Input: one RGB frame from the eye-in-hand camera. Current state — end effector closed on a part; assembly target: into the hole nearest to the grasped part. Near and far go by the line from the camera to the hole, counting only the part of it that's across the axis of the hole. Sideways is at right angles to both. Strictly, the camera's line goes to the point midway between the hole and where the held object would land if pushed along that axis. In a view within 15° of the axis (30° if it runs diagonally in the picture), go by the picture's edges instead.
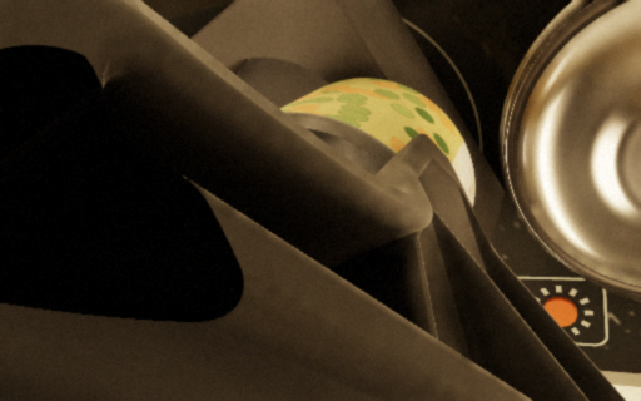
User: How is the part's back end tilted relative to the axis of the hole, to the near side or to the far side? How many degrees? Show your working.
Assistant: If it were straight, the part would be seen about 30° from end-on
It's seen about 24° from end-on
Its back end leans 30 - 24 = 6° to the near side, so its leading end points to the far side
=> 6° to the near side

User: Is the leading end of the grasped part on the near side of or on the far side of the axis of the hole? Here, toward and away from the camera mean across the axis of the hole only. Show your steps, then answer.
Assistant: Leading end at (367, 183), hole at (273, 161)
Gap along the axis ≈ 3.6 mm
Pushed straight in, it lands at (371, 179)
Its miss has a component of 57.1 px to the near side
Scale that way ≈ 2.7 px/mm
Offset = 57.1 / 2.7 = 21.1 mm
=> Near side

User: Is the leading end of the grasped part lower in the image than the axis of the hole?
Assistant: Yes
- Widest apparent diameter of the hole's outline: 208 px
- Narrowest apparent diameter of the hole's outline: 170 px
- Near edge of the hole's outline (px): (338, 92)
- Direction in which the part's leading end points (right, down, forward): [0.34, -0.33, 0.88]
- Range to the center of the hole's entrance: 19.4 cm
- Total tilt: 6°
